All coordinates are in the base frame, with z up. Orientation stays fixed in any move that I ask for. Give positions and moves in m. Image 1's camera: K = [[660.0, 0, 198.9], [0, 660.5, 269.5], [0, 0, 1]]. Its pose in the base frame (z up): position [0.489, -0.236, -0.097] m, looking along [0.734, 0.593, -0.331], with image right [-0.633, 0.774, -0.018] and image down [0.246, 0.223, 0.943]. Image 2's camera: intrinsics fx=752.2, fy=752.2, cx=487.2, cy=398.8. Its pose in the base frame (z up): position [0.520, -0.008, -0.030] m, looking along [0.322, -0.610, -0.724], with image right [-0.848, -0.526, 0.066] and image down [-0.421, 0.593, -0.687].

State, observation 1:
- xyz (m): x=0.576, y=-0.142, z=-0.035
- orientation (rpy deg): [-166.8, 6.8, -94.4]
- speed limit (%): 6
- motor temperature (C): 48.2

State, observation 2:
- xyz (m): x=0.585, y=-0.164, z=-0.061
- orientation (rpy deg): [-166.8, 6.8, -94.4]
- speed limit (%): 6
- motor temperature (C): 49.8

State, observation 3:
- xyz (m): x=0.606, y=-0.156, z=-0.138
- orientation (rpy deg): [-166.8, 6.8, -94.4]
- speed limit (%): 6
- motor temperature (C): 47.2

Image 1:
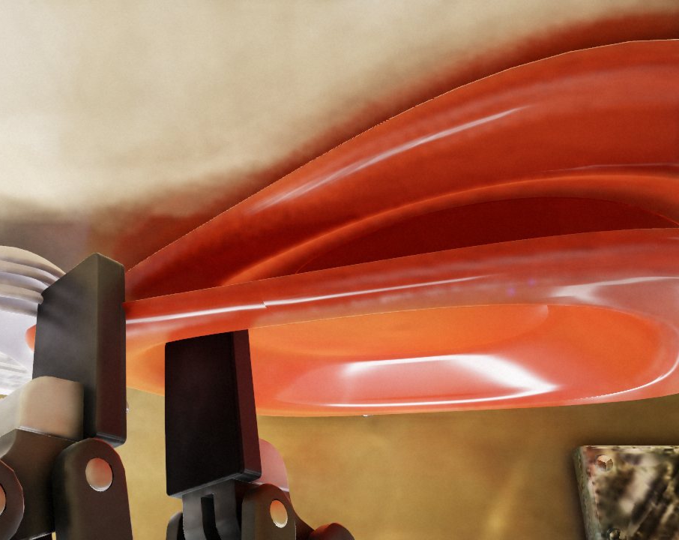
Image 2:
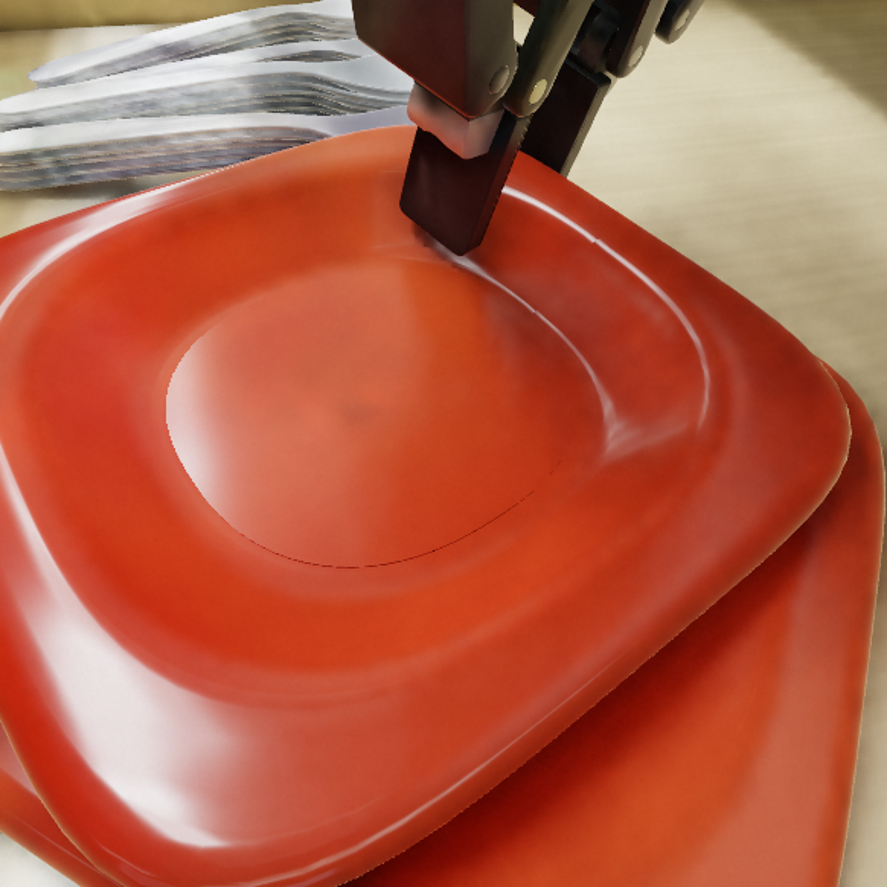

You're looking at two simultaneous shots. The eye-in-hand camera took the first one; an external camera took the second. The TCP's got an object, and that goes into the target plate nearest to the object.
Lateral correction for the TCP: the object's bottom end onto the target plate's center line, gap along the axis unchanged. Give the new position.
x=0.583, y=-0.148, z=-0.138
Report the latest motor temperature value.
47.2 C
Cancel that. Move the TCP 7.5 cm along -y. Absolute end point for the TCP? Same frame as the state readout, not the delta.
x=0.606, y=-0.231, z=-0.138
